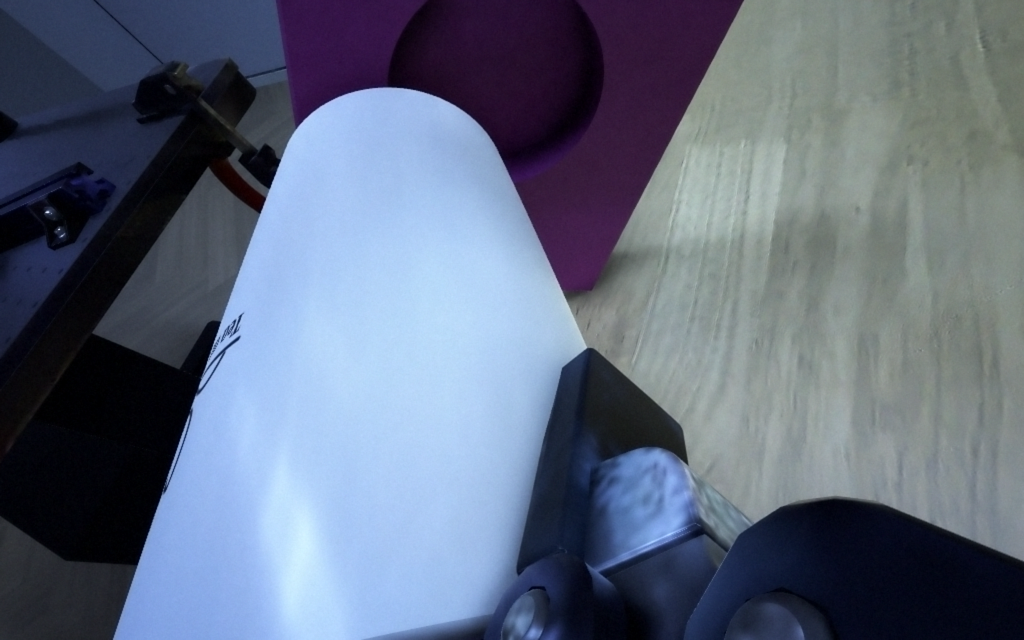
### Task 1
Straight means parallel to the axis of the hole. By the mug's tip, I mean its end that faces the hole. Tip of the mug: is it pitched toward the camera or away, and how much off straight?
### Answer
Away, 3°

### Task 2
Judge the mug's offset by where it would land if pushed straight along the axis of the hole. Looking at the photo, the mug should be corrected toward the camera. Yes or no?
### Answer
Yes

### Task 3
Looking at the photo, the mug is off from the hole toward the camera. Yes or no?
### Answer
No

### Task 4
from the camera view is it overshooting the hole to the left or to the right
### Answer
to the left

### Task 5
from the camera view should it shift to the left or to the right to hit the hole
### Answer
to the right

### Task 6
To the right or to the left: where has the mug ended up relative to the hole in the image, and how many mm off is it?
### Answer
To the left, 37 mm
